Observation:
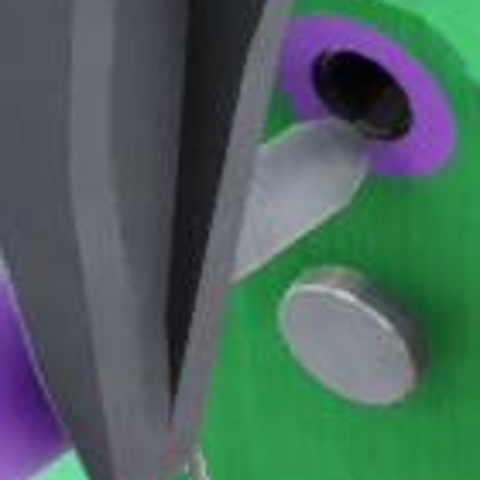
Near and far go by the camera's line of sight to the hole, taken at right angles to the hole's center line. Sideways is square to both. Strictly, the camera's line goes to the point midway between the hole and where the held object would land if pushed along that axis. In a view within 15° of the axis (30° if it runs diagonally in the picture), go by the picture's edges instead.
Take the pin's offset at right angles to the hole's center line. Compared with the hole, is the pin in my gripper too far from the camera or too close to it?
It's too far from the camera.

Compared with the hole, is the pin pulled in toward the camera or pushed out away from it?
Pushed out

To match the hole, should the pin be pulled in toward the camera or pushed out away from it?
Pulled in

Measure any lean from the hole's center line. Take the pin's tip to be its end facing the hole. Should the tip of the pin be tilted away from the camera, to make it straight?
No

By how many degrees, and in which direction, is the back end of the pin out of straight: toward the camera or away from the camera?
16°, toward the camera

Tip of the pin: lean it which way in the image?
Left

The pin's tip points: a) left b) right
b

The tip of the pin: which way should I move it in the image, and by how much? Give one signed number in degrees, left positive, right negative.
12°
